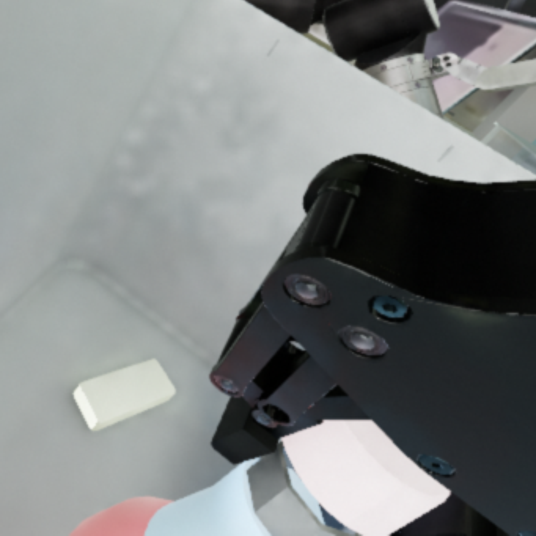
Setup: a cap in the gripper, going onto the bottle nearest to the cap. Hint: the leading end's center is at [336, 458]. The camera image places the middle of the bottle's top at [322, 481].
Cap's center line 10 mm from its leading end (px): [366, 435]
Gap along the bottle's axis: 0.0091 m
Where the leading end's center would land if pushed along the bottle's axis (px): [310, 478]

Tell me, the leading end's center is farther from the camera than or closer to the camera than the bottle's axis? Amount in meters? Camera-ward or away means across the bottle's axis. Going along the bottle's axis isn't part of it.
0.0033 m closer

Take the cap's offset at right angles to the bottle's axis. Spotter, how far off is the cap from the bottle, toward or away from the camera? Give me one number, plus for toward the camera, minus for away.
+3.3 mm

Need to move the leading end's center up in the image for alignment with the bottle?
No
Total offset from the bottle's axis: 0.0038 m
